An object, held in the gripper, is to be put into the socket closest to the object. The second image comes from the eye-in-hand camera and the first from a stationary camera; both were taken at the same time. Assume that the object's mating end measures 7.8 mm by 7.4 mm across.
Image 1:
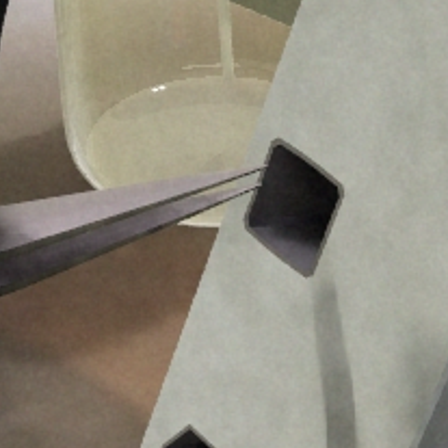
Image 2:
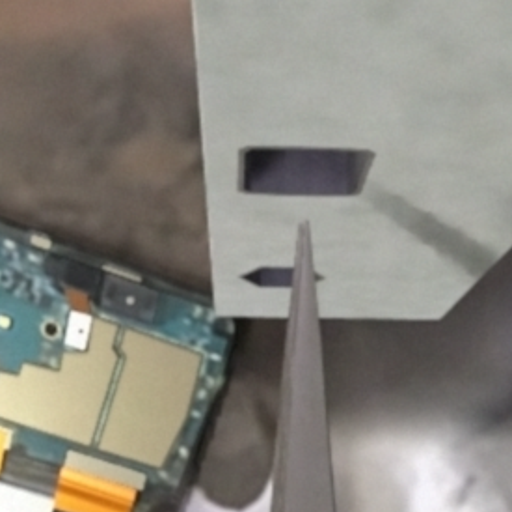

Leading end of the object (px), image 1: (263, 175)
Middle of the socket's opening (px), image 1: (292, 207)
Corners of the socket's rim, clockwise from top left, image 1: (276, 139), (342, 188), (308, 276), (245, 225)
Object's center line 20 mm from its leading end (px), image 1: (137, 211)
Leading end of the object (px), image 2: (303, 221)
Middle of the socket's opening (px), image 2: (303, 173)
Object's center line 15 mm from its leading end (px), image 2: (303, 361)
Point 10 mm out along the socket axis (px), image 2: (303, 259)
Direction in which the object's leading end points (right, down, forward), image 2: [0.00, -0.99, -0.17]
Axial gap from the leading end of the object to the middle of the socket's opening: 7.2 mm
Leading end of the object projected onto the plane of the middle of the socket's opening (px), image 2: (303, 156)
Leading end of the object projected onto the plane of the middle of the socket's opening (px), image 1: (302, 174)

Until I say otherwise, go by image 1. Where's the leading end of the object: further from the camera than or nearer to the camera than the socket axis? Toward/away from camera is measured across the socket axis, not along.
Nearer

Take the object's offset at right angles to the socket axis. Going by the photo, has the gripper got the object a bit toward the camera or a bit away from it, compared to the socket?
A bit toward the camera, 2.1 mm.

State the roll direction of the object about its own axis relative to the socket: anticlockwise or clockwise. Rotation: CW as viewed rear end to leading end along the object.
Clockwise

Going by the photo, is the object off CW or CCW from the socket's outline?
It's off 8° CW.

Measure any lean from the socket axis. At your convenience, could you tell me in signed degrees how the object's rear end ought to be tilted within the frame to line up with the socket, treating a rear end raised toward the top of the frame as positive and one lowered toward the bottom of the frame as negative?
+12°

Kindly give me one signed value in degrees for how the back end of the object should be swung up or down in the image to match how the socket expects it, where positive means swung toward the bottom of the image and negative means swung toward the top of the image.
-12°

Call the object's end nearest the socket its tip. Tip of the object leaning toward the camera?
Yes

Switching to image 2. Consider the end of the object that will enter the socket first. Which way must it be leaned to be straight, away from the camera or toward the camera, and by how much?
Away from the camera, 13°
